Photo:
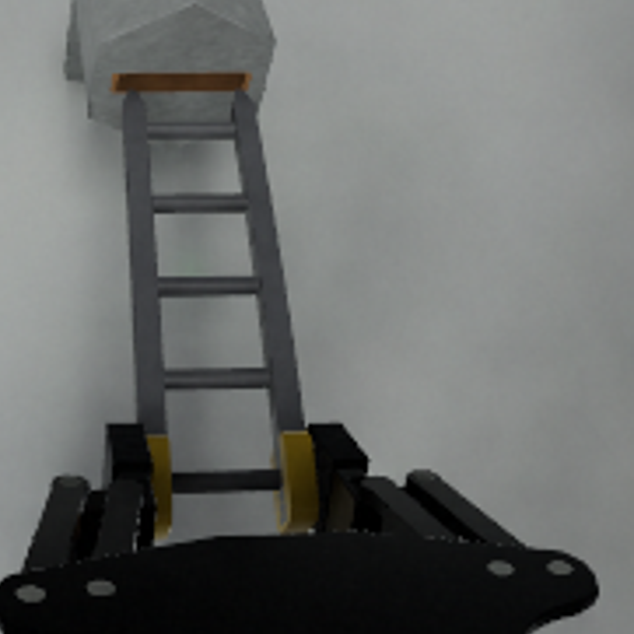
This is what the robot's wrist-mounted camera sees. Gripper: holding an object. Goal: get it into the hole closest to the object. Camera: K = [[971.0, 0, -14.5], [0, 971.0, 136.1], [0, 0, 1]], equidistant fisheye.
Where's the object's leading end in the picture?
(185, 91)
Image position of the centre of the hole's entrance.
(181, 82)
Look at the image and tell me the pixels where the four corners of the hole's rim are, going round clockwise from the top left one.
(118, 74), (246, 72), (242, 90), (116, 92)
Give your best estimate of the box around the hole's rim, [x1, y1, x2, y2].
[116, 72, 246, 92]
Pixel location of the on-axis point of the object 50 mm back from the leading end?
(203, 243)
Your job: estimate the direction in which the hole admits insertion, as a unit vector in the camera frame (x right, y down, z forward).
[-0.01, -0.73, 0.68]
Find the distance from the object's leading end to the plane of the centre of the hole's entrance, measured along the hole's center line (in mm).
7.3 mm
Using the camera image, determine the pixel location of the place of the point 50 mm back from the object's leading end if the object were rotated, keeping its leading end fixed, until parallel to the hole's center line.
(216, 240)
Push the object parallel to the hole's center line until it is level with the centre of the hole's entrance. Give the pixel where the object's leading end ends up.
(181, 73)
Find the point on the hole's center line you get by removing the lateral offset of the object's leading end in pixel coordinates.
(185, 101)
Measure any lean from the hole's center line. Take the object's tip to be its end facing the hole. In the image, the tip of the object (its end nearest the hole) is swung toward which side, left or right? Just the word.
right
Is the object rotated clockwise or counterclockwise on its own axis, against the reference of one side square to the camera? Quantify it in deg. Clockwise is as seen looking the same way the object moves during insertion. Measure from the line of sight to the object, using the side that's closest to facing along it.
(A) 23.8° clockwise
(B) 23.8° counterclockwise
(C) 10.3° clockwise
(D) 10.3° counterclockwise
C
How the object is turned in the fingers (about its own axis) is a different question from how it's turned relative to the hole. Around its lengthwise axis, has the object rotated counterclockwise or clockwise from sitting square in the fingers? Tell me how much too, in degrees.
Counterclockwise, 2.4°
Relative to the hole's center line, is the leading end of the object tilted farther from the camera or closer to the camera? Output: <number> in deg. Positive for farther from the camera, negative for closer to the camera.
-0.3
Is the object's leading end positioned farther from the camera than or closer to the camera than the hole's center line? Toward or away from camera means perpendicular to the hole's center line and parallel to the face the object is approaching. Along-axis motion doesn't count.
Closer
